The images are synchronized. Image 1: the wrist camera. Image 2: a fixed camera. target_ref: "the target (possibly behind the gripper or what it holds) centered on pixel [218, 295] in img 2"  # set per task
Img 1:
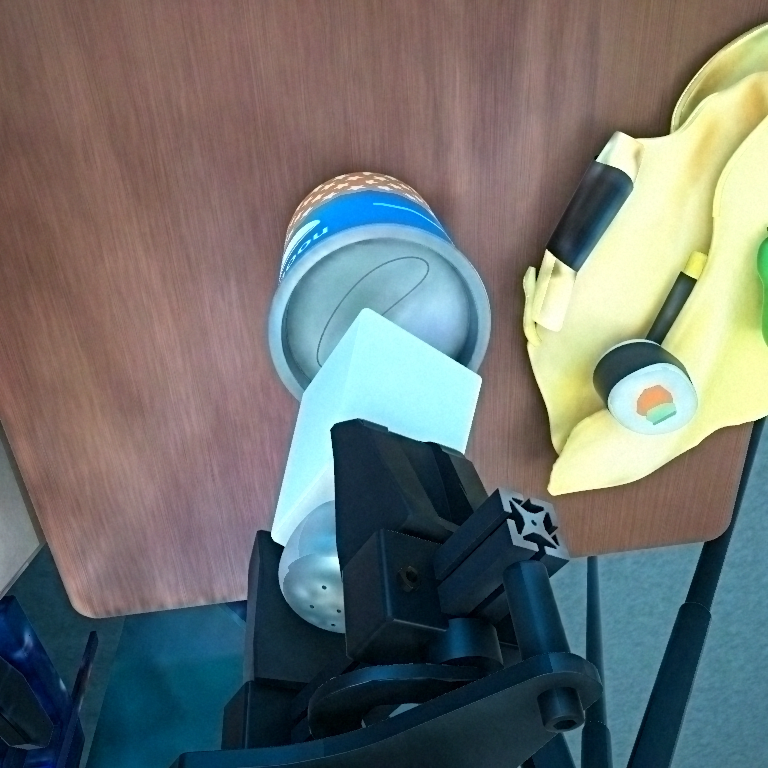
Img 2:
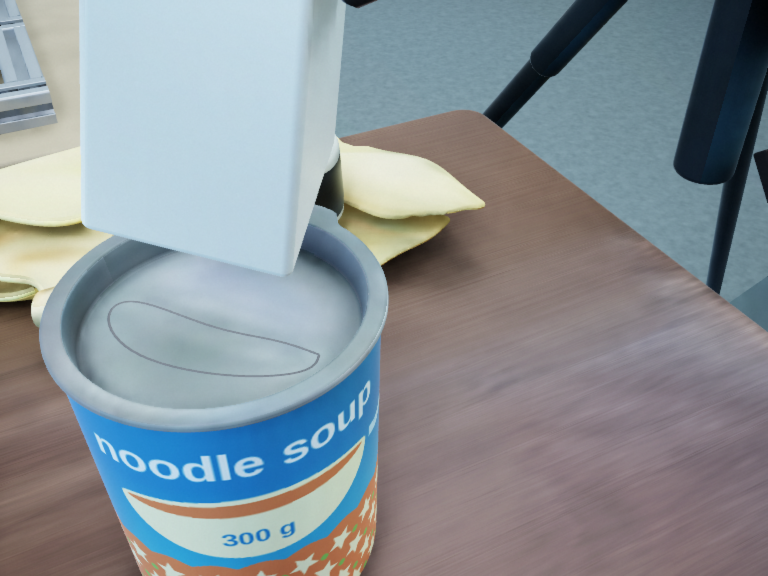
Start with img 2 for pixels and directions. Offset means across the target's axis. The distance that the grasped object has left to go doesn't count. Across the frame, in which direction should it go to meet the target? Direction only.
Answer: left
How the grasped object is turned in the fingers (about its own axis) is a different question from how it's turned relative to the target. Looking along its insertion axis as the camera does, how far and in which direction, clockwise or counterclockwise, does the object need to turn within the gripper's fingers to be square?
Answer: It needs to turn 2° counterclockwise in the fingers.
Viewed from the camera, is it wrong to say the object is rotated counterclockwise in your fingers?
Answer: Yes
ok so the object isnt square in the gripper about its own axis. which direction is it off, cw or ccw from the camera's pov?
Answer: cw
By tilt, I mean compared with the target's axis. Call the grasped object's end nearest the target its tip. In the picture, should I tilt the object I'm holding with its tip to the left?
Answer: No
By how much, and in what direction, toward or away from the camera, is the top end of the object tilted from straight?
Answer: 14° toward the camera
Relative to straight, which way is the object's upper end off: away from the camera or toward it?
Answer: Its upper end is off toward the camera.
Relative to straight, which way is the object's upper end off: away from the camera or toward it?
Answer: Its upper end is off toward the camera.
